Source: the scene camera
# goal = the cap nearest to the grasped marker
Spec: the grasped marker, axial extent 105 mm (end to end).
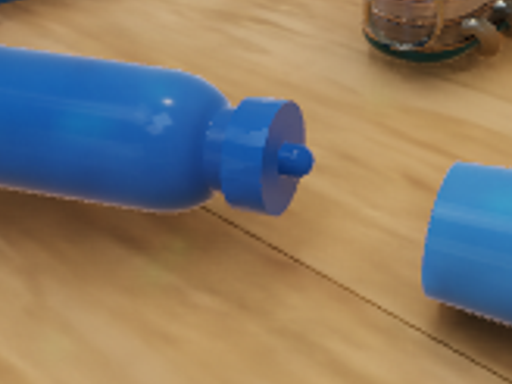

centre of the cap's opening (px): [442, 229]
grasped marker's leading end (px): [313, 163]
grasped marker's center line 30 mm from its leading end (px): [78, 127]
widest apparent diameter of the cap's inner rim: 129 px
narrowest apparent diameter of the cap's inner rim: 27 px
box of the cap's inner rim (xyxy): [422, 167, 461, 292]
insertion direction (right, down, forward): [0.89, 0.20, -0.40]
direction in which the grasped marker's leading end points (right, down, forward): [0.89, 0.14, -0.43]
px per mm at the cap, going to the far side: 1.9
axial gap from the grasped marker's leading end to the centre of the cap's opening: 14.1 mm
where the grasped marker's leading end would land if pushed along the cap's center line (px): [439, 190]

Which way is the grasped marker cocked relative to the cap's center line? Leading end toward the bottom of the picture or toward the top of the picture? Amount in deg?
up, 3°

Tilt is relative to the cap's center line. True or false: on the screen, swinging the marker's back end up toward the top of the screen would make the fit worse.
False

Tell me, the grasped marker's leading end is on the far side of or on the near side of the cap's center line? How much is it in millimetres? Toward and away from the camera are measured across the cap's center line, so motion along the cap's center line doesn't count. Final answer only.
near side, 5.7 mm

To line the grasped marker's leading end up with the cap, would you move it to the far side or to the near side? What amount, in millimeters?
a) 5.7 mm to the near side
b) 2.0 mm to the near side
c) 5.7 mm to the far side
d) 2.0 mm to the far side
c
